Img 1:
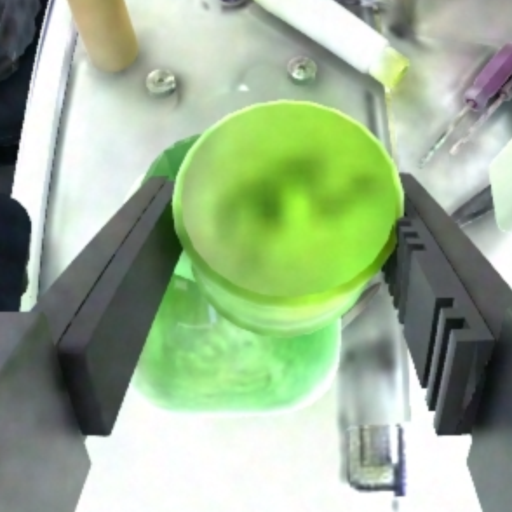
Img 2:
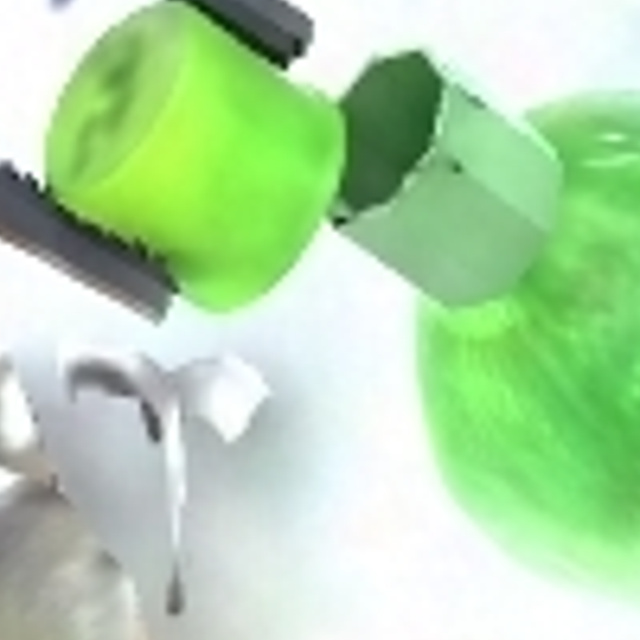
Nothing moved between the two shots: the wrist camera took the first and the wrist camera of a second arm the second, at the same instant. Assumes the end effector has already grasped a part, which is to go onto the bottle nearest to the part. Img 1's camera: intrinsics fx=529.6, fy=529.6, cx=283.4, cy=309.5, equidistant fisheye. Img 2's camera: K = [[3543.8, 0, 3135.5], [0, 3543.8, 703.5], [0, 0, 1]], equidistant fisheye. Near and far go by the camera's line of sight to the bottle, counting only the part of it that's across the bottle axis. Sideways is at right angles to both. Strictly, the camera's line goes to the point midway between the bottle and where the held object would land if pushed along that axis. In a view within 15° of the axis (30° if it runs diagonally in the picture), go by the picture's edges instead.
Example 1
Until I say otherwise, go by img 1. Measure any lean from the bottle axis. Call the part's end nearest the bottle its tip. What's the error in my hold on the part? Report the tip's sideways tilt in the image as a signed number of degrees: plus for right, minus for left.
3.8°

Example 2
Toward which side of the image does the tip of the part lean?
Right

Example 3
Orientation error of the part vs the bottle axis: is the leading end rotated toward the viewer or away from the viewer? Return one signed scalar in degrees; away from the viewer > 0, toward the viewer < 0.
1.2

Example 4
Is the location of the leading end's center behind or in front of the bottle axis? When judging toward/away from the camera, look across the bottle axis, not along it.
In front

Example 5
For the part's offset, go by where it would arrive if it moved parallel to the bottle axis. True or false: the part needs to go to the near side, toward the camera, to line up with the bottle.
False
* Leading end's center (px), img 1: (281, 246)
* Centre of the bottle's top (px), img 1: (206, 188)
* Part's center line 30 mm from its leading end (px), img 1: (276, 189)
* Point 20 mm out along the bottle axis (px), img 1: (196, 144)
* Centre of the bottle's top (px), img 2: (377, 132)
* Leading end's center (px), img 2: (262, 202)
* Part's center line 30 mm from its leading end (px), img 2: (138, 98)
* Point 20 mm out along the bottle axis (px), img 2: (295, 70)
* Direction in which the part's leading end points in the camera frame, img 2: [0.03, 0.39, 0.92]
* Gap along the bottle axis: 3.9 mm
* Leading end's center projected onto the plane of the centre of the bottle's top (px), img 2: (278, 213)
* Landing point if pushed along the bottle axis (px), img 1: (280, 252)
